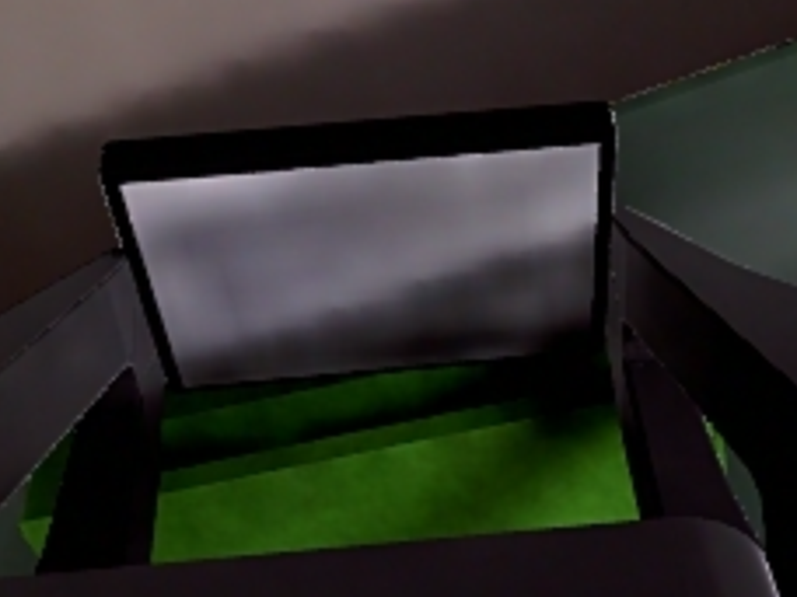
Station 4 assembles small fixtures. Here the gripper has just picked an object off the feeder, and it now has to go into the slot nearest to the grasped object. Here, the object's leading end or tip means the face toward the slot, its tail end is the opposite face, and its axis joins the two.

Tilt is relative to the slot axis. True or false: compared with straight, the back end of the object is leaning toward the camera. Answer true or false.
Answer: true

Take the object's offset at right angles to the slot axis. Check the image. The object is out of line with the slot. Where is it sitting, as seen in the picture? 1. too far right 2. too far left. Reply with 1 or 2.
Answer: 1

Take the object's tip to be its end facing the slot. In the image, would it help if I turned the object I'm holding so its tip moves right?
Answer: Yes
